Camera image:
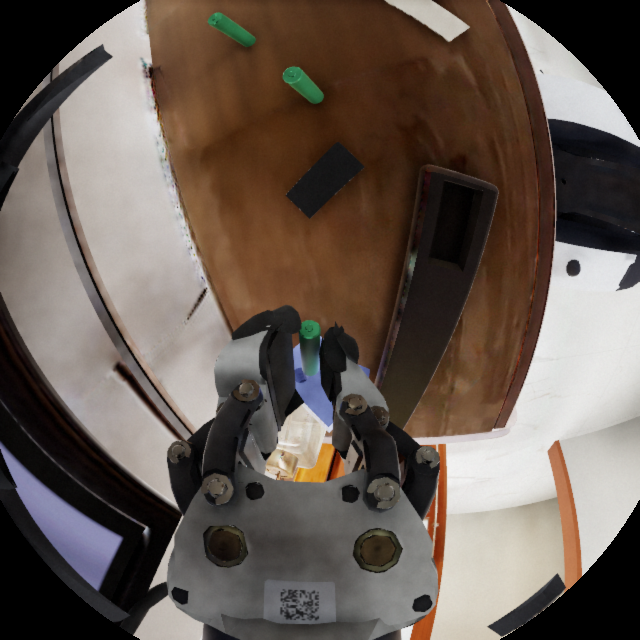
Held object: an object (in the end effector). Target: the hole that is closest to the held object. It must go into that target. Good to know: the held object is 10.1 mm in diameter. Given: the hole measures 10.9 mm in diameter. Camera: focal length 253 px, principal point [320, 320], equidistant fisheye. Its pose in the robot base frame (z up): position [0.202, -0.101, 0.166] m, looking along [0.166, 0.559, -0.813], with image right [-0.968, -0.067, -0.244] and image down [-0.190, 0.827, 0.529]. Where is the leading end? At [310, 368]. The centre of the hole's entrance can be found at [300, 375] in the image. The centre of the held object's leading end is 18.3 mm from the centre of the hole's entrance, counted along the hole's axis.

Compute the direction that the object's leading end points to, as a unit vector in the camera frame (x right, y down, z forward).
[-0.02, 0.58, 0.82]
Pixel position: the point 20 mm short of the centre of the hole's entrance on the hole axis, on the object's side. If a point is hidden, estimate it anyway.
[296, 364]
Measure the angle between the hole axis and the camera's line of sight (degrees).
20 degrees
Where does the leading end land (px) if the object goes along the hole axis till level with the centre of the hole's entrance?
[312, 378]
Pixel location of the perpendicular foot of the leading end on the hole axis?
[296, 365]
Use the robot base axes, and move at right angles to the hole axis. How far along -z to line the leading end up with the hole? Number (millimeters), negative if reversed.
-0.1
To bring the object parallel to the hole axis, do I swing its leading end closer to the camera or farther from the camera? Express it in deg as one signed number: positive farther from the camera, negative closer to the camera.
+3
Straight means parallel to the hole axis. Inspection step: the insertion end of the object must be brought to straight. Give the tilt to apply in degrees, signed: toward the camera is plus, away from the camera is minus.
-3°
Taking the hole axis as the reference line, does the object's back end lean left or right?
Right
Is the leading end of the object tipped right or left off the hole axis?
Left
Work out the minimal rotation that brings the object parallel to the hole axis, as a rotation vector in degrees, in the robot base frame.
[-5, 1, 2]
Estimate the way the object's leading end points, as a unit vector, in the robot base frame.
[0.05, 0.93, -0.35]
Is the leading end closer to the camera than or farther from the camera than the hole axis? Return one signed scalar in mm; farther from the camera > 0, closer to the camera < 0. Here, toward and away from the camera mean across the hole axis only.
-4.4
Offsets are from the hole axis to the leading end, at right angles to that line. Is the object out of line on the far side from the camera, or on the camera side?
On the camera side, 4.4 mm.
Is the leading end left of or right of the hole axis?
Right
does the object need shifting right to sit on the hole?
no
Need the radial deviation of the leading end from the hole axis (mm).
8.5 mm
